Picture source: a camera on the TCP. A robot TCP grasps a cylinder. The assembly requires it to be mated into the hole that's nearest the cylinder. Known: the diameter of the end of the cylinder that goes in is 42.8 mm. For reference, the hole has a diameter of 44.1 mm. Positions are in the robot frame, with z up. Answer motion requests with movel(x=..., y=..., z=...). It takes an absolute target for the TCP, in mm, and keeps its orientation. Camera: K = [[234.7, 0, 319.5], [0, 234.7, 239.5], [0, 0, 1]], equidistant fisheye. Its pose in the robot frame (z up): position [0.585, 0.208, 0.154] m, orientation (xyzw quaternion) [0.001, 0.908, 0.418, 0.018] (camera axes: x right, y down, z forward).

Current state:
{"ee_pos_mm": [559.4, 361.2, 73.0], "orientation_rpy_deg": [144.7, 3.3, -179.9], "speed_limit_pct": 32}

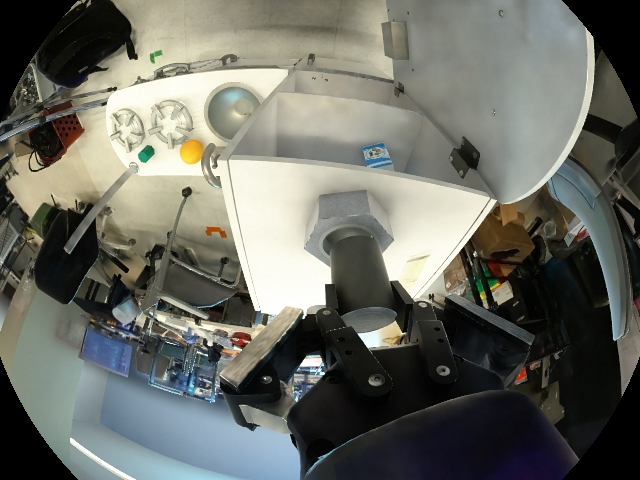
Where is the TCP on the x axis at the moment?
559.4 mm
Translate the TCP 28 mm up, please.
movel(x=559.4, y=361.2, z=101.0)
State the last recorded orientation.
[144.7, 3.3, -179.9]
